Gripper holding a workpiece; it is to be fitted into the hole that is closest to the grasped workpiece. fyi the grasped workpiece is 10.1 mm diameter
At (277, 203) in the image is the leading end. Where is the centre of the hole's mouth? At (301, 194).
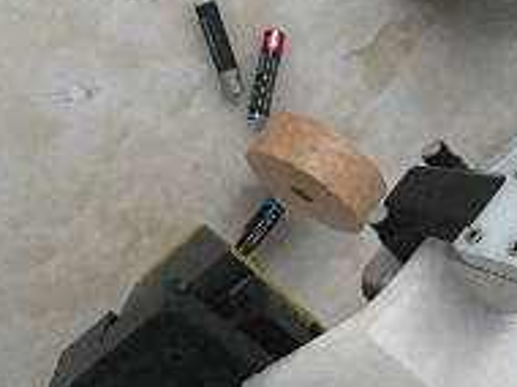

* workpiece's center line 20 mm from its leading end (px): (247, 241)
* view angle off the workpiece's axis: 77 deg
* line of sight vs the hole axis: 75 deg
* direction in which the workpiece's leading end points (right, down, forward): [0.61, -0.79, 0.13]
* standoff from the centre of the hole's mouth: 7.1 mm
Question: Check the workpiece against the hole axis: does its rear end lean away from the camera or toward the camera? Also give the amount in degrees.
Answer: toward, 1 deg
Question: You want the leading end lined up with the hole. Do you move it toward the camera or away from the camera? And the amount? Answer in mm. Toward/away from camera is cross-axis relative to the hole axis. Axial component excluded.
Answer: Unclear from this view: somewhere between 24.0 mm toward and 6.0 mm toward. A closer look or another angle would help.
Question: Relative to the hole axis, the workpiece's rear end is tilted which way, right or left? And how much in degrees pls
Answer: left, 3 deg
